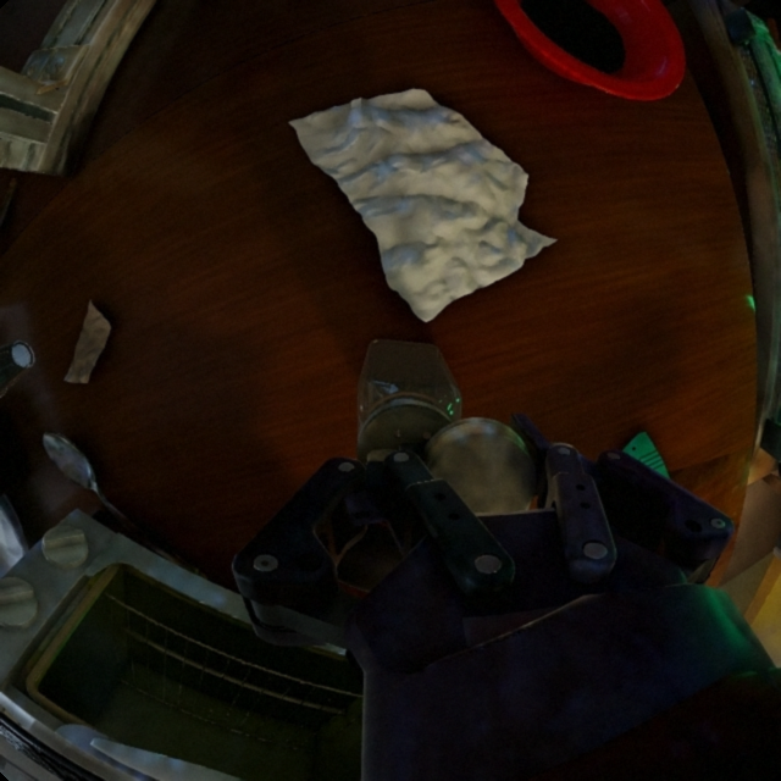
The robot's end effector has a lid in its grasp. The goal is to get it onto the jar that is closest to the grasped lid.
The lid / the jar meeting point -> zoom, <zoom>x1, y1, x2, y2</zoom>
<zoom>300, 260, 660, 620</zoom>
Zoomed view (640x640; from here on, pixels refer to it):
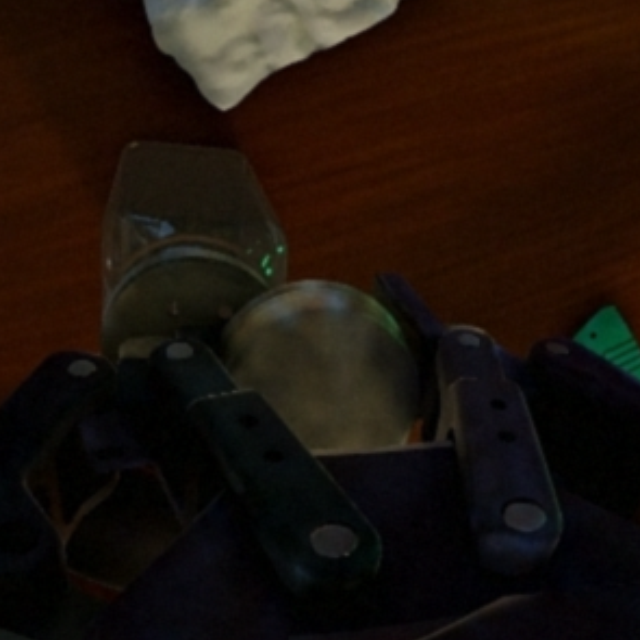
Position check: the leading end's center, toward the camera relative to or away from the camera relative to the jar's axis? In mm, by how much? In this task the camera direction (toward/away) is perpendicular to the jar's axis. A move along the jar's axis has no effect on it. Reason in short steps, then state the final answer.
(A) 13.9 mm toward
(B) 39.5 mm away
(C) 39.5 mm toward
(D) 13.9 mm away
Leading end at [311, 381], jar at [196, 353]
Gap along the axis ≈ 2.5 mm
Pushed straight on, it lands at [309, 376]
Its miss has a component of 55.6 px away from the camera
Scale that way ≈ 3.99 px/mm
Offset = 55.6 / 3.99 = 13.9 mm
Answer: D
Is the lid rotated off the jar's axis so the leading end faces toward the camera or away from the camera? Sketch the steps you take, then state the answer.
If it were straight, the lid would be seen about 33° from end-on
It's seen about 31° from end-on
Its tail end leans 33 - 31 = 2° toward the camera, so its leading end points away from the camera
Answer: away
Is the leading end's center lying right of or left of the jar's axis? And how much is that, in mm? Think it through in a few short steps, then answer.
Leading end at [311, 381], jar at [196, 353]
Gap along the axis ≈ 2.5 mm
Pushed straight on, it lands at [309, 376]
Its miss has a component of 101.4 px right
Scale that way ≈ 4.64 px/mm
Offset = 101.4 / 4.64 = 21.9 mm
Answer: right, 21.9 mm
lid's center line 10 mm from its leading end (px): [322, 404]
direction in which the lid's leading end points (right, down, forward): [0.00, -0.26, 0.96]
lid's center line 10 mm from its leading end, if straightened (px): [322, 405]
